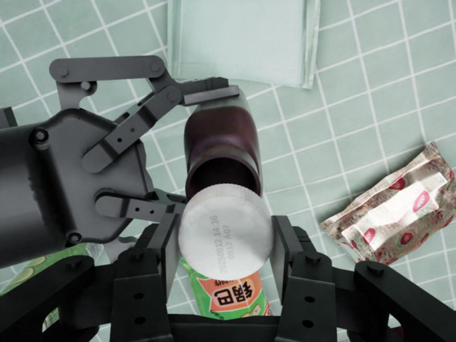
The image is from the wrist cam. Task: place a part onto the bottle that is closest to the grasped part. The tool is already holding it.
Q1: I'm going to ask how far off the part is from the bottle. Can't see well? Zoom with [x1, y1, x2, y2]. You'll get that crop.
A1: [110, 100, 330, 320]
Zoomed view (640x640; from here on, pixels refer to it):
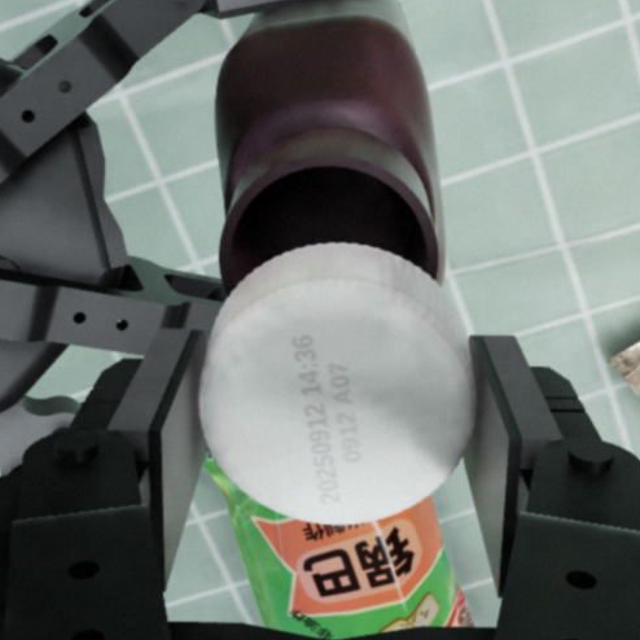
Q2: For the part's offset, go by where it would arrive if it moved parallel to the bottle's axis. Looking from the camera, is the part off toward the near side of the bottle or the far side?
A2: Far side
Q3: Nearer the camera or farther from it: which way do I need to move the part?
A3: Nearer the camera.
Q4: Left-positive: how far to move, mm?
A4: 2.0 mm
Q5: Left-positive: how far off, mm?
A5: -2.0 mm
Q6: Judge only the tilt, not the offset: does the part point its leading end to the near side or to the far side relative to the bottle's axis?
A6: Near side
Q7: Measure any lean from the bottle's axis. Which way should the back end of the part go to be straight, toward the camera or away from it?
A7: Toward the camera, by 2°.
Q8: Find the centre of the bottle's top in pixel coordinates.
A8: [328, 260]
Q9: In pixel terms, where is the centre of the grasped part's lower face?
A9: [338, 361]
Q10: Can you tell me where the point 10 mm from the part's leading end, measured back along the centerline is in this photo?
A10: [337, 394]
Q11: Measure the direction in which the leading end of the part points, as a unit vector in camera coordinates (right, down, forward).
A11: [0.01, -0.35, 0.94]
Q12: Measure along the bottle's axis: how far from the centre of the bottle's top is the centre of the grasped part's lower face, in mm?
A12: 3.4 mm
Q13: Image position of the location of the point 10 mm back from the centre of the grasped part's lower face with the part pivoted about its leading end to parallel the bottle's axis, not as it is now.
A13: [338, 392]
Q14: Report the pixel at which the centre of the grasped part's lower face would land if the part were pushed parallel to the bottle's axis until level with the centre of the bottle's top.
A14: [339, 351]
